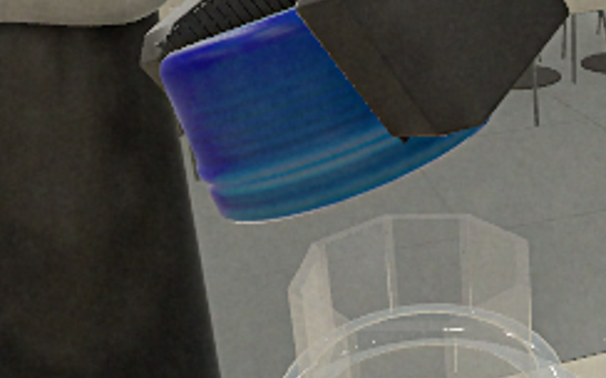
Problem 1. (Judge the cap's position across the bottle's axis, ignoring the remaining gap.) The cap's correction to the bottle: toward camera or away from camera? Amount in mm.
Toward camera, 6 mm.
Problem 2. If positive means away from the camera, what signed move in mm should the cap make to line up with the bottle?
-6 mm
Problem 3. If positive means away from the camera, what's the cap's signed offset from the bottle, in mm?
+6 mm
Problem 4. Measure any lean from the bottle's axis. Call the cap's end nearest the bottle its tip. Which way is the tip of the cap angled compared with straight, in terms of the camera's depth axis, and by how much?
Toward the camera, 6.4°
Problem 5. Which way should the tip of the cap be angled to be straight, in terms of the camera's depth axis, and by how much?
Away from the camera, 6.4°
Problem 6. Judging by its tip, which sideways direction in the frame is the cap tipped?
Right
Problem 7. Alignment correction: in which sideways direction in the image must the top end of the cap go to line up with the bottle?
Right
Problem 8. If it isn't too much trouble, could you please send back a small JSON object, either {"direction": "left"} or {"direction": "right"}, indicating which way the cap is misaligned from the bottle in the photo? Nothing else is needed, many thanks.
{"direction": "left"}
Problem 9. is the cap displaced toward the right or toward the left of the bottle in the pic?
toward the left
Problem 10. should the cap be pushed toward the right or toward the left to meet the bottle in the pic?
toward the right
